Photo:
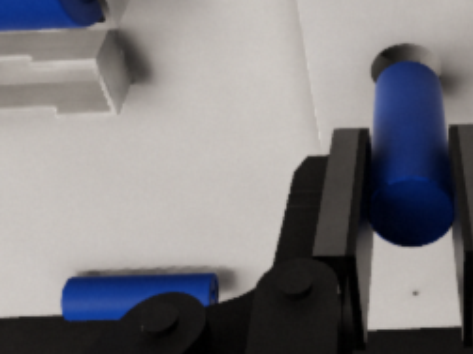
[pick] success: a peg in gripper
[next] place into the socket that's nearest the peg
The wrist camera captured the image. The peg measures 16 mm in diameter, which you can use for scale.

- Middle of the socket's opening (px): (405, 71)
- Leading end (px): (408, 90)
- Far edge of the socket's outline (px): (407, 97)
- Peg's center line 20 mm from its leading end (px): (409, 132)
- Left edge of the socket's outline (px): (371, 73)
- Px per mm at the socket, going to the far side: 3.1
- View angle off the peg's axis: 27°
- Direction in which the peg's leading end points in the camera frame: [0.00, -0.48, 0.88]
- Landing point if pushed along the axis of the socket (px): (407, 76)
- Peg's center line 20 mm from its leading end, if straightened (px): (411, 151)
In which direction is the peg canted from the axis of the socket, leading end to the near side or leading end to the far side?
Far side
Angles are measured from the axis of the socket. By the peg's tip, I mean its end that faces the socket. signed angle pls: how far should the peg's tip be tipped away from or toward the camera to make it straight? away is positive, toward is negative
-14°
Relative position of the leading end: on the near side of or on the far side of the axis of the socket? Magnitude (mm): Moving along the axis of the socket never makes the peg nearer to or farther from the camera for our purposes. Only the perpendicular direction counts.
1.5 mm to the far side
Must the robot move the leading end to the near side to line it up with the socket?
Yes
